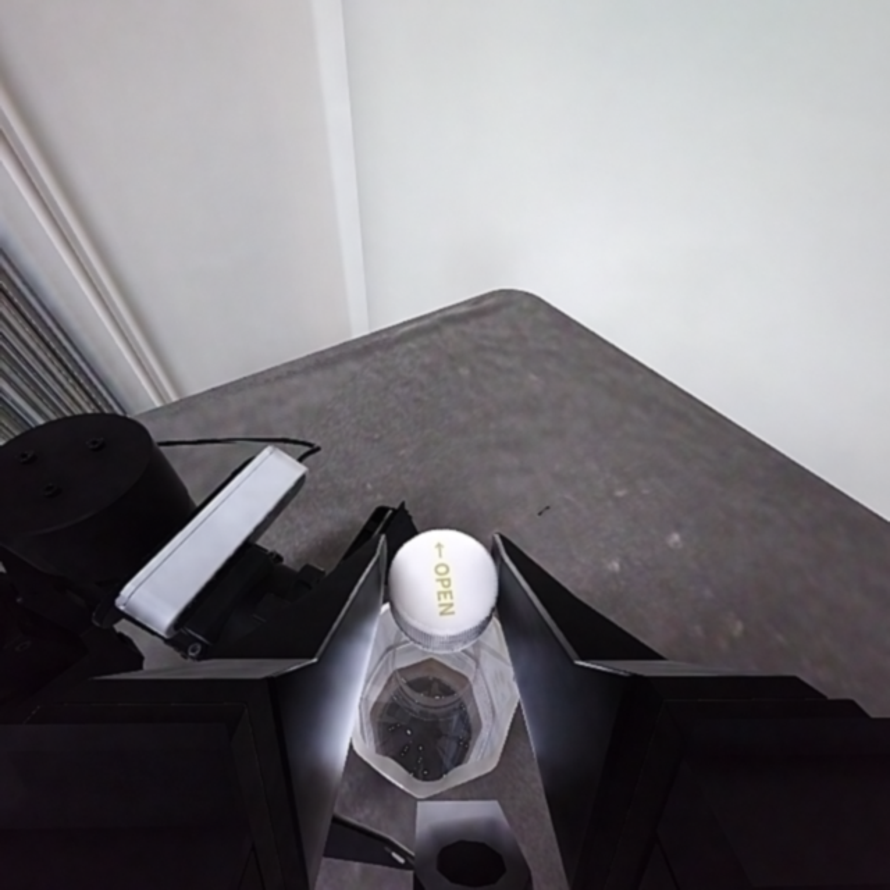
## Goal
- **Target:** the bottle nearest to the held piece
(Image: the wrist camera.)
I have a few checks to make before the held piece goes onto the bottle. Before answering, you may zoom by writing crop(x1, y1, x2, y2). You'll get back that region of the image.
crop(280, 470, 570, 760)
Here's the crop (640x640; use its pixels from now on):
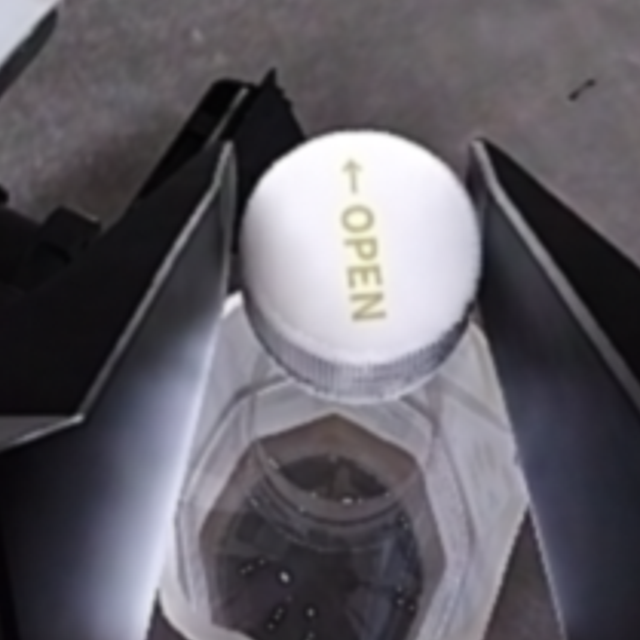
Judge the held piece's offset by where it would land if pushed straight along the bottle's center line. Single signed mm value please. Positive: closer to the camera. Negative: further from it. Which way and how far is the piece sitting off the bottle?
-12
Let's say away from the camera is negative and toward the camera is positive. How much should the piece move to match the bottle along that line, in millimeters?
+12 mm
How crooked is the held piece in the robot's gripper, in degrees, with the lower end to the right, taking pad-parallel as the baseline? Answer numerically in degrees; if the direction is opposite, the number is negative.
0
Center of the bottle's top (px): [347, 389]
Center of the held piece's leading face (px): [357, 283]
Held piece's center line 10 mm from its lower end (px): [360, 252]
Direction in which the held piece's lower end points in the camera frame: [-0.04, 0.66, 0.75]
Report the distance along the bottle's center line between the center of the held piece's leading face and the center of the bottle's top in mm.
Unclear when looking along the axis: probably 0 to 5 mm. A side view would help.
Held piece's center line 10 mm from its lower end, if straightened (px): [361, 253]
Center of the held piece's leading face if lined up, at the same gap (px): [348, 383]
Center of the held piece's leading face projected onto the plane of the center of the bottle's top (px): [356, 290]
